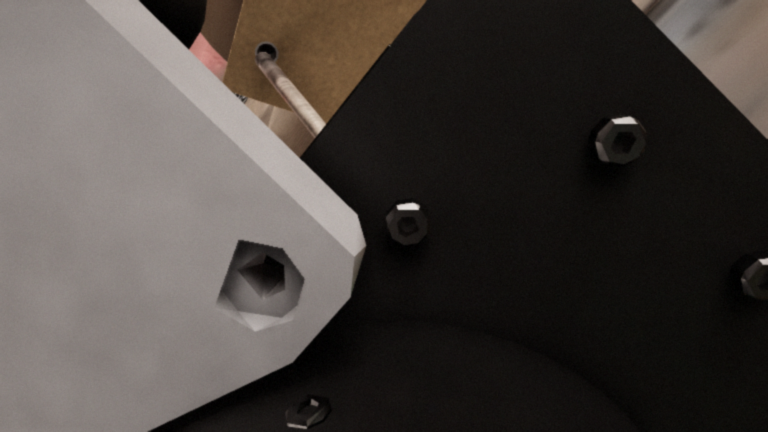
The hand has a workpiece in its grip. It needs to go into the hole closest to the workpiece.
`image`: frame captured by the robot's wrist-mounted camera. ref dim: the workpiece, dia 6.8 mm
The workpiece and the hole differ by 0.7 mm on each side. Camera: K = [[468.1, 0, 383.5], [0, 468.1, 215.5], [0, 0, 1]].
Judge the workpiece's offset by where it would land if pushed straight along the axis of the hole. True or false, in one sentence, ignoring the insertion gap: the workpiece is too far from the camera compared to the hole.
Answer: True, it is too far from the camera.

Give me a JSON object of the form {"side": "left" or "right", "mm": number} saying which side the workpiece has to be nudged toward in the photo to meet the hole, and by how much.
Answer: {"side": "right", "mm": 1.6}

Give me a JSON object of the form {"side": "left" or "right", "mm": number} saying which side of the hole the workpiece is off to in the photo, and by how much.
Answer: {"side": "left", "mm": 1.6}

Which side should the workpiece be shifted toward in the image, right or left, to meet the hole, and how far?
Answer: Right, 1.6 mm

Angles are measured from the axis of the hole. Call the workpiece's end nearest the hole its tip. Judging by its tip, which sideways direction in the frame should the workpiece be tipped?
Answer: Right

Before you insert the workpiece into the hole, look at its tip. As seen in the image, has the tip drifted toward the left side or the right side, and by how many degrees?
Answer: The left side, 25.3 degrees

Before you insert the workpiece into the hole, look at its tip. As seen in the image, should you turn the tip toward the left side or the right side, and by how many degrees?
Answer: The right side, 25.3 degrees

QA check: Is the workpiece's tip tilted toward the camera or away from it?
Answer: The tip is tilted 6.0° toward the camera.
